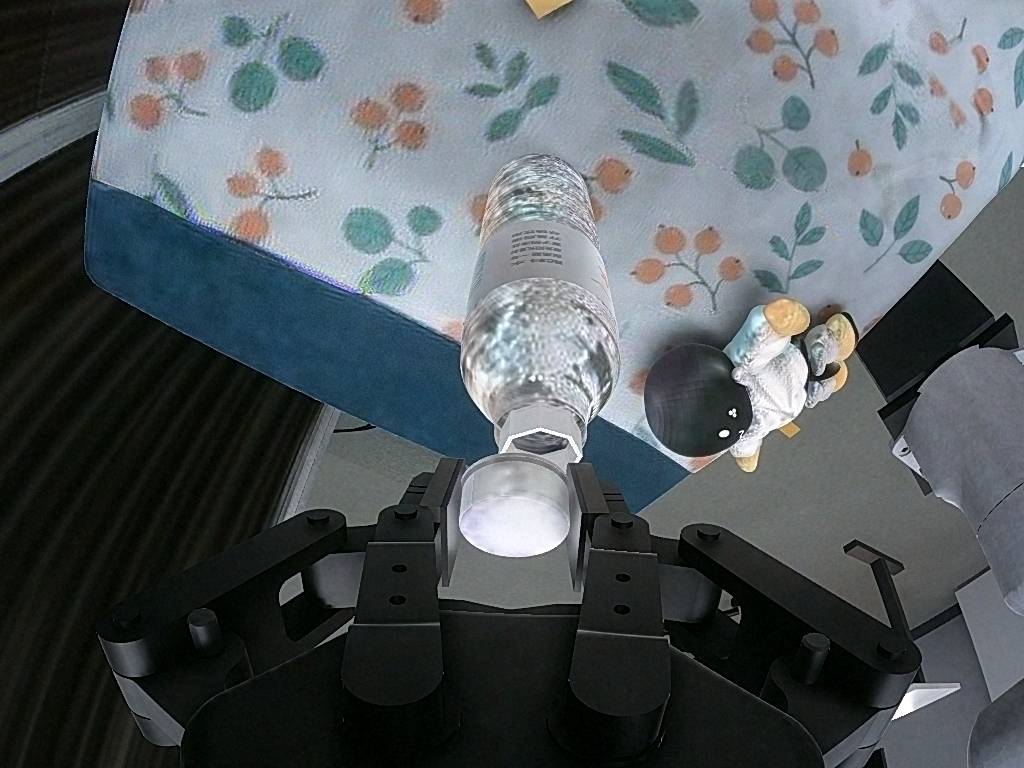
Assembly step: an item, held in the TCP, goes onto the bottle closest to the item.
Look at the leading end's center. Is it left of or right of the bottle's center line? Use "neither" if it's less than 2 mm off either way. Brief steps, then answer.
Leading end at [515, 489], bottle at [540, 456]
Gap along the axis ≈ 15.2 mm
Pushed straight on, it lands at [517, 449]
Its miss has a component of 23.5 px left
Scale that way ≈ 3.28 px/mm
Offset = 23.5 / 3.28 = 7.2 mm
Answer: left
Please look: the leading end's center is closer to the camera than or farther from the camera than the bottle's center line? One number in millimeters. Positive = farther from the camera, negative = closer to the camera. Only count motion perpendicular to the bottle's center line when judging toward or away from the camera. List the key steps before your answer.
Leading end at [515, 489], bottle at [540, 456]
Gap along the axis ≈ 15.2 mm
Pushed straight on, it lands at [517, 449]
Its miss has a component of 6.6 px closer to the camera
Scale that way ≈ 2.16 px/mm
Offset = 6.6 / 2.16 = 3.1 mm
Answer: -3.1
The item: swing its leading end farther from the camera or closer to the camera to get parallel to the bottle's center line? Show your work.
Leading end at [515, 489]
10 mm back along its center line: [514, 517]
If it were straight, that would be at [514, 518]
The difference has a component of 0.6 px closer to the camera
At about 2.05 px/mm, that's 0.6 / 2.05 = 0.3 mm
Its tail end leans asin(0.3 / 10) = 2° that way, so its leading end points farther from the camera
Answer: closer
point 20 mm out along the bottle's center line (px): [540, 510]
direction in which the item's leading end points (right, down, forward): [0.03, -0.64, 0.77]
